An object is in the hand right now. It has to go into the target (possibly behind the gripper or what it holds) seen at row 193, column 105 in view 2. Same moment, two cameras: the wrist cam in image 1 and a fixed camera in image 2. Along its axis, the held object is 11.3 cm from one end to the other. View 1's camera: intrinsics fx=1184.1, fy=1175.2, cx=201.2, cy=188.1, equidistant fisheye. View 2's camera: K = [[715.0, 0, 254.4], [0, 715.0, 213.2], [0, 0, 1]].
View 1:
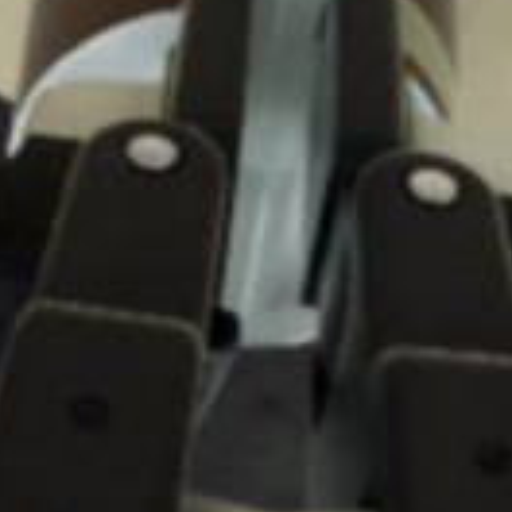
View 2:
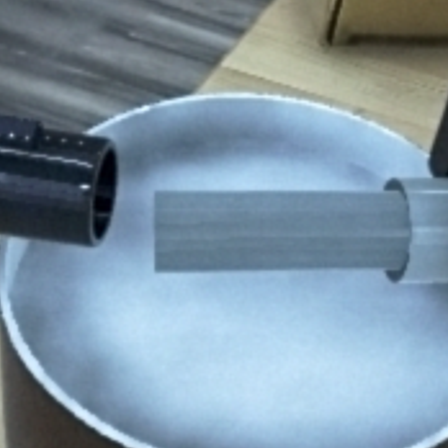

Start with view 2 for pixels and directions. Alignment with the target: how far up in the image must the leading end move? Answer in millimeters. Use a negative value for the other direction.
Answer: +3.4

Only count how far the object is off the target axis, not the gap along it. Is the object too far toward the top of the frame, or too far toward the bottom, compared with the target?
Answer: Too far toward the bottom

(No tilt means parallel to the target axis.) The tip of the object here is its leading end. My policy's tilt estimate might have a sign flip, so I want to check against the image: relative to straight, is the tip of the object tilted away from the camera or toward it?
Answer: The tip is tilted toward the camera.

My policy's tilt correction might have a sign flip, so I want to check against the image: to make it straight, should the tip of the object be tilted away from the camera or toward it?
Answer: The tip should be tilted away from the camera.

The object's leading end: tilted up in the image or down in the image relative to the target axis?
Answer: down

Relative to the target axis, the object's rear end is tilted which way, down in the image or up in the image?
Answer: up

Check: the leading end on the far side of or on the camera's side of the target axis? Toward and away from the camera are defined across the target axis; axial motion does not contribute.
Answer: camera's side

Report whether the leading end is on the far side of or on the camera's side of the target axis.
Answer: camera's side
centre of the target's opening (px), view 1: (202, 319)
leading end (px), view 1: (240, 290)
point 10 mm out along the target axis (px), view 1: (224, 272)
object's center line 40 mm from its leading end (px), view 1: (281, 53)
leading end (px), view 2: (154, 232)
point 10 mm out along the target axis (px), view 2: (194, 207)
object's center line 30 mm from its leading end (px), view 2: (421, 229)
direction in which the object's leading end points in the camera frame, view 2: [-0.99, 0.01, -0.12]
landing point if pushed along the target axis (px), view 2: (97, 223)
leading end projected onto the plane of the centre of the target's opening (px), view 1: (226, 319)

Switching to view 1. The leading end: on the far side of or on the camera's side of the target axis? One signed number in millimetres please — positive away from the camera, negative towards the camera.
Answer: +2.1
